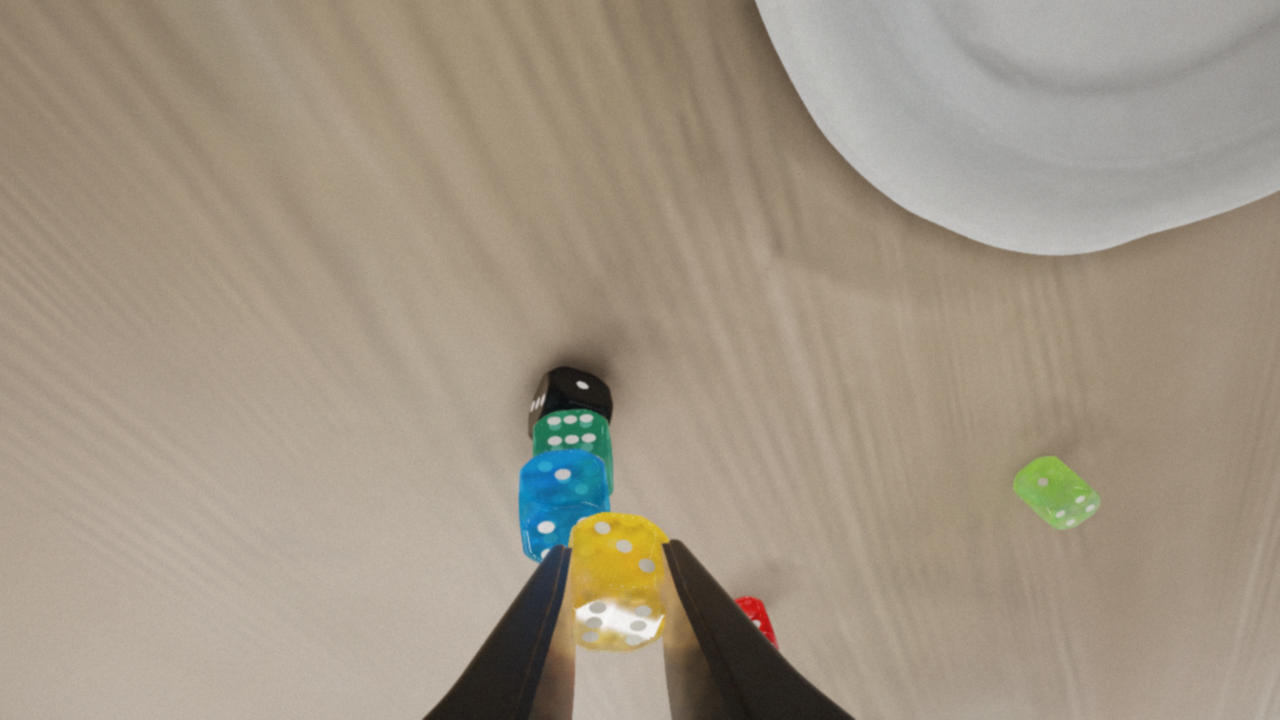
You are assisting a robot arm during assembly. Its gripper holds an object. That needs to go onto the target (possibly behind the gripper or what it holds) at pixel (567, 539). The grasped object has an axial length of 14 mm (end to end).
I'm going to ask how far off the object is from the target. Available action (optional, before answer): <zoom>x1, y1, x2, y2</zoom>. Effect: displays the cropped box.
<zoom>500, 430, 770, 700</zoom>
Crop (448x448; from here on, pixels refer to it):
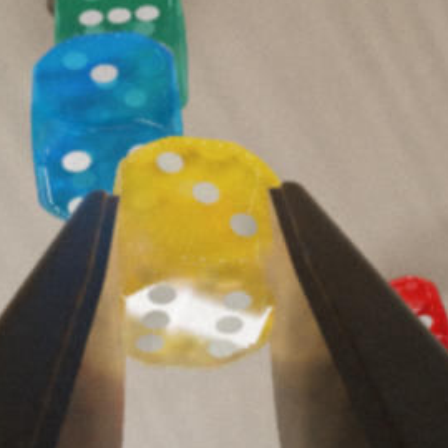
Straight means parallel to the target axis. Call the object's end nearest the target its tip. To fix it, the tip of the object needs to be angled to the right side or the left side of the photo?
It needs to be angled to the left side.
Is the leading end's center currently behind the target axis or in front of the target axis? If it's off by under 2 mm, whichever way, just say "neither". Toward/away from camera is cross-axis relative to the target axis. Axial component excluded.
neither
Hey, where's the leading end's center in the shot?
(188, 187)
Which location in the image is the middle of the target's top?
(111, 181)
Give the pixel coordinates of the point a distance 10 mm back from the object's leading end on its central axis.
(191, 279)
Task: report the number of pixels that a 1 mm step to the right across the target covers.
10.9
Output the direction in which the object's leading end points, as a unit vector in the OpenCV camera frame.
[-0.06, -0.50, 0.86]
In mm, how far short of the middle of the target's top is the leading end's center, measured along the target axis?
2.2 mm
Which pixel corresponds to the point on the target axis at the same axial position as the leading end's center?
(112, 199)
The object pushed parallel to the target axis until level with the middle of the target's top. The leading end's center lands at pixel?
(186, 169)
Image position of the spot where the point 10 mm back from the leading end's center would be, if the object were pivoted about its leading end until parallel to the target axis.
(202, 279)
